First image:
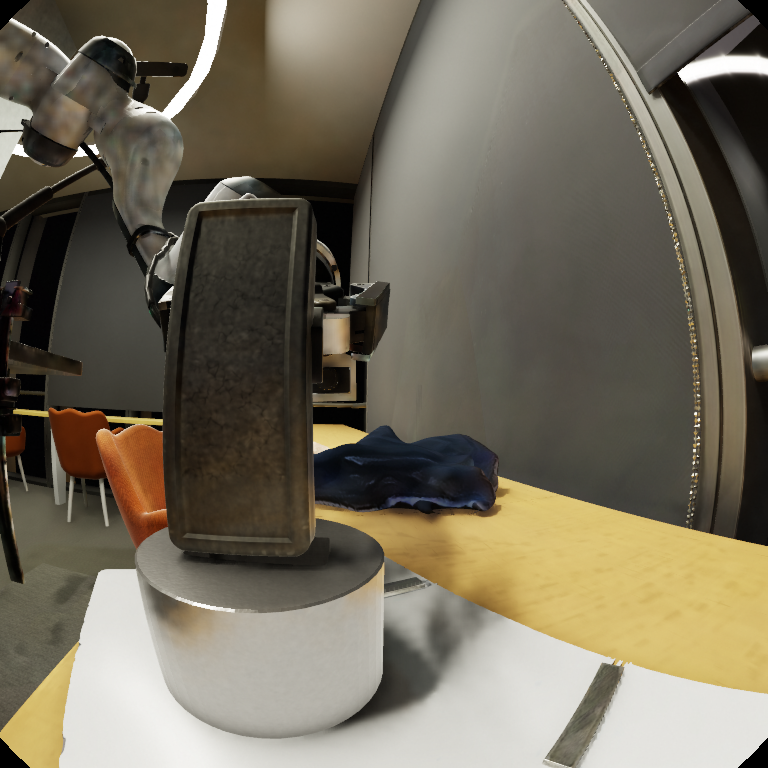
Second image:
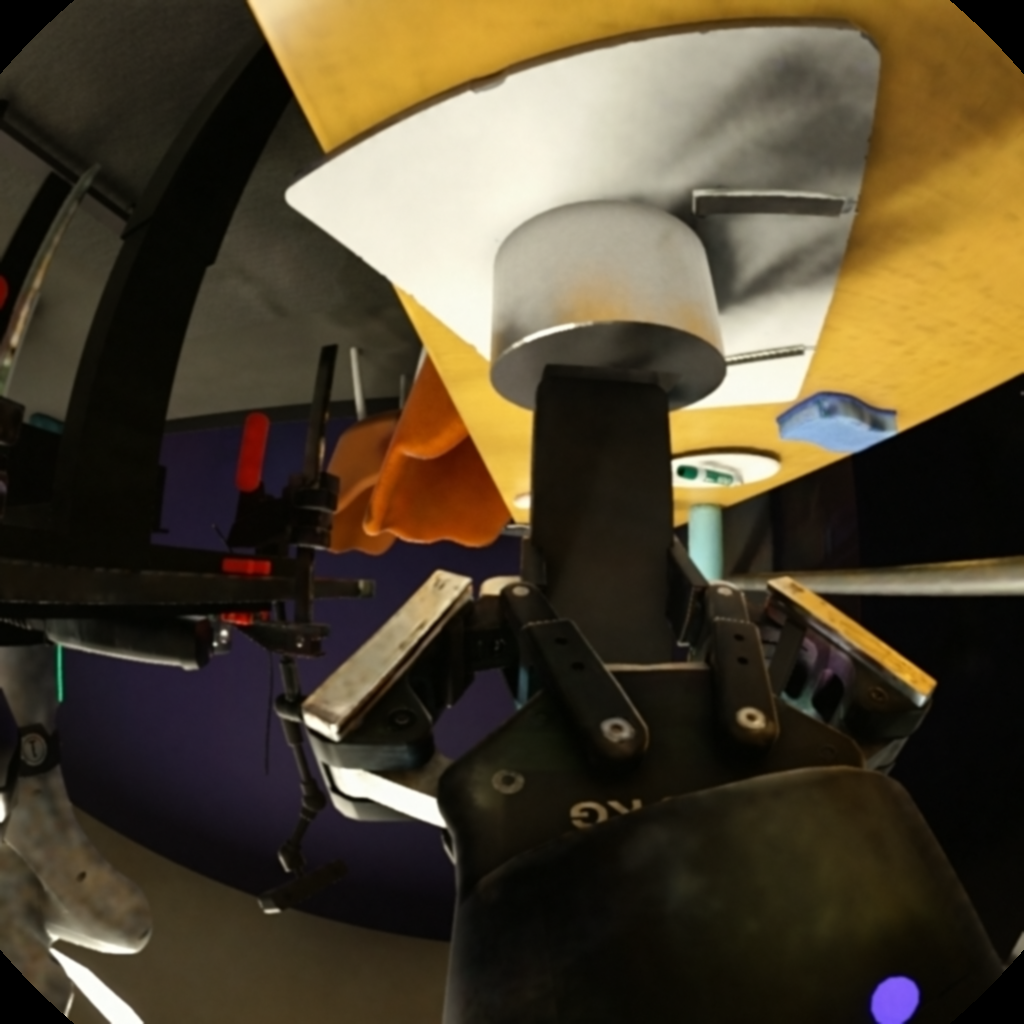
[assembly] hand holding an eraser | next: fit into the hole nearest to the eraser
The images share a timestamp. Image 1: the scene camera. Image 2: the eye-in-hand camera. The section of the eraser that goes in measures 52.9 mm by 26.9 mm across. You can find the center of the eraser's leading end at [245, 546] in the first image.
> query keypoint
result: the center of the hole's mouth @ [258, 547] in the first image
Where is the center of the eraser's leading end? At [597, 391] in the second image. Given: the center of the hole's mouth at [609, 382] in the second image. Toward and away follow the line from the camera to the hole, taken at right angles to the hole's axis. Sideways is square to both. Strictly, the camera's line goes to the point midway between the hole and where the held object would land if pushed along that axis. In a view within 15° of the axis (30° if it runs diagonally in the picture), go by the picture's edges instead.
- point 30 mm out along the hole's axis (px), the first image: [255, 471]
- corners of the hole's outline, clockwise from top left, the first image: [178, 553], [204, 529], [330, 537], [329, 565]
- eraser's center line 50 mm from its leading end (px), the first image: [239, 410]
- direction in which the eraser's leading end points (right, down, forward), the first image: [0.02, 0.99, -0.11]
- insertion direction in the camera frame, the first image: [-0.01, 1.00, -0.08]
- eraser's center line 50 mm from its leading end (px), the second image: [599, 513]
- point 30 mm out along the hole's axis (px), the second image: [612, 455]
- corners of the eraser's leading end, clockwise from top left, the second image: [543, 374], [661, 382], [643, 408], [538, 401]
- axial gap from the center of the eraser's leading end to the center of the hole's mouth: 2 mm
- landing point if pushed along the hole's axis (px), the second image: [597, 387]
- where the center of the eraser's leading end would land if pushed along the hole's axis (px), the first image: [246, 551]
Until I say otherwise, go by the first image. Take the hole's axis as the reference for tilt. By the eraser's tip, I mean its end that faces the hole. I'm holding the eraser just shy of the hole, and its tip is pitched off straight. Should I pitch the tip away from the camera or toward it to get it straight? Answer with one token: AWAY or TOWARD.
AWAY
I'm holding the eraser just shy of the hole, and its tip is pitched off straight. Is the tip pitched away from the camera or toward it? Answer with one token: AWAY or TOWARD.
TOWARD
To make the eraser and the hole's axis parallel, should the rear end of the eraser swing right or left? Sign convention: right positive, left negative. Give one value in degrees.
1
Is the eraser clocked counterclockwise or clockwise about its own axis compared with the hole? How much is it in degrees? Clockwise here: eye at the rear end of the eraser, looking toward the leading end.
counterclockwise, 1 degree
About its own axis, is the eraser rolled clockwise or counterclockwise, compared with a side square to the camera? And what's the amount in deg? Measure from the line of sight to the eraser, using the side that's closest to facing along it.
clockwise, 14 degrees
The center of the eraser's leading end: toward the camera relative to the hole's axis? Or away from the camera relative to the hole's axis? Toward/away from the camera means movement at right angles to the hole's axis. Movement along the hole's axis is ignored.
toward
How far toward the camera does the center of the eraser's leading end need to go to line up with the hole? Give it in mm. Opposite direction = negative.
-4
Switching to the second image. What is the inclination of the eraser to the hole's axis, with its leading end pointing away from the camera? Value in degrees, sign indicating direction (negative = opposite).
2
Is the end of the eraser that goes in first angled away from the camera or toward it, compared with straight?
away
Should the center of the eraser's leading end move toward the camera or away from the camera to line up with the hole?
toward
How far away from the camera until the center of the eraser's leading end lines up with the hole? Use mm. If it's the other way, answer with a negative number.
-4
